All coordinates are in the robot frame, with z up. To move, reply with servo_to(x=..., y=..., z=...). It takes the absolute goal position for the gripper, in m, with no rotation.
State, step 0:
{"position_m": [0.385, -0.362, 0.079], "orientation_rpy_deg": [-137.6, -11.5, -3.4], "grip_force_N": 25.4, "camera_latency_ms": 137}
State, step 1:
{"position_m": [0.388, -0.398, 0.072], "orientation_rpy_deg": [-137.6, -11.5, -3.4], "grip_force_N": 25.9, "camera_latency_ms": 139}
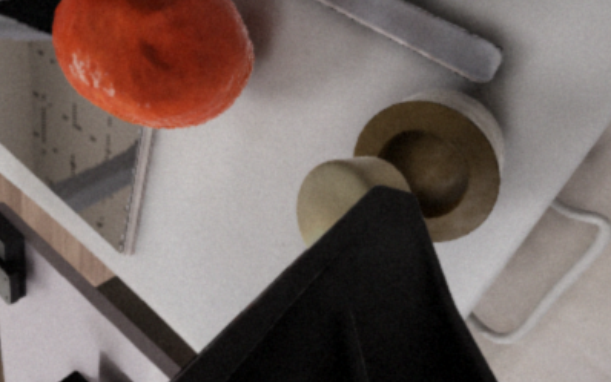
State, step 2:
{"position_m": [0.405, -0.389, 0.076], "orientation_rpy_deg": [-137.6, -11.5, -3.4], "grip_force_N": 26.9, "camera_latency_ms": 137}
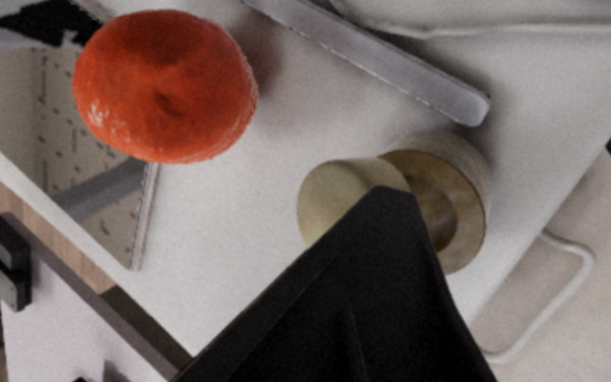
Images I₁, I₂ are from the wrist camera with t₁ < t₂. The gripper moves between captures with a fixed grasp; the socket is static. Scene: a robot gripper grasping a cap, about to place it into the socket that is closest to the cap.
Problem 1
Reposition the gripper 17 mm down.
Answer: servo_to(x=0.405, y=-0.389, z=0.059)
